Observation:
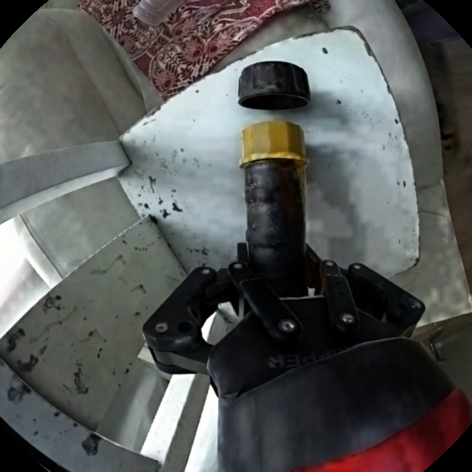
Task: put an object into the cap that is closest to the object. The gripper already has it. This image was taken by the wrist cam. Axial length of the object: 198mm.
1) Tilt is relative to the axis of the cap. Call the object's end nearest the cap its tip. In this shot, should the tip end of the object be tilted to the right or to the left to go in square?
It should be tilted to the right.

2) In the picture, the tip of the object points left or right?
left

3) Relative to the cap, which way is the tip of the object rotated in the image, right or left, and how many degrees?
Left, 2.3 degrees

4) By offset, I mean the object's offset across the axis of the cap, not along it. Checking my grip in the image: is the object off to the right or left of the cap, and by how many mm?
Left, 2.6 mm

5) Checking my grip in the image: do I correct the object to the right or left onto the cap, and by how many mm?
Right, 2.6 mm

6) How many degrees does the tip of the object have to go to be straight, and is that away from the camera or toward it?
15.3°, toward the camera

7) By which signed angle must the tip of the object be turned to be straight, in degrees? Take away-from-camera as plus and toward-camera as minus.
-15.3°
